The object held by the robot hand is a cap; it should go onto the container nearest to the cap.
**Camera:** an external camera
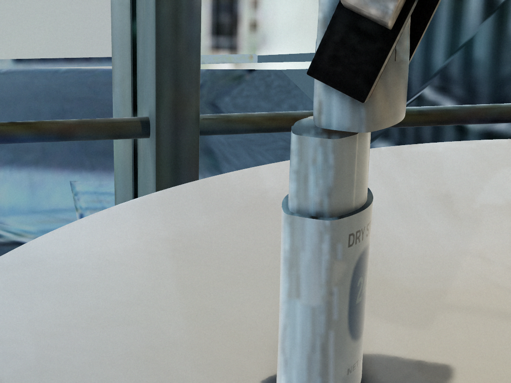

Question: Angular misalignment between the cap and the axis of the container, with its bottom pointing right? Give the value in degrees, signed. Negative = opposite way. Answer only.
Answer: 0.0

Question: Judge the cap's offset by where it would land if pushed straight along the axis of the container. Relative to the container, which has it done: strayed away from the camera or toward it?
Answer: away

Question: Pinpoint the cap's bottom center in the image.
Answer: (359, 116)

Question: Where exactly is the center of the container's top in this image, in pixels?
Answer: (332, 124)

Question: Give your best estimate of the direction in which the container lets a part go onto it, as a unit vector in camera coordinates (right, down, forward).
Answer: [-0.02, 0.95, 0.30]

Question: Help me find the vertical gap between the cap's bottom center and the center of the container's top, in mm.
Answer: 2.3

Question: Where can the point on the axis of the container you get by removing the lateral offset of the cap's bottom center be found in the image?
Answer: (332, 118)

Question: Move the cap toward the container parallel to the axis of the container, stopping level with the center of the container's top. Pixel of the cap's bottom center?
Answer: (359, 122)
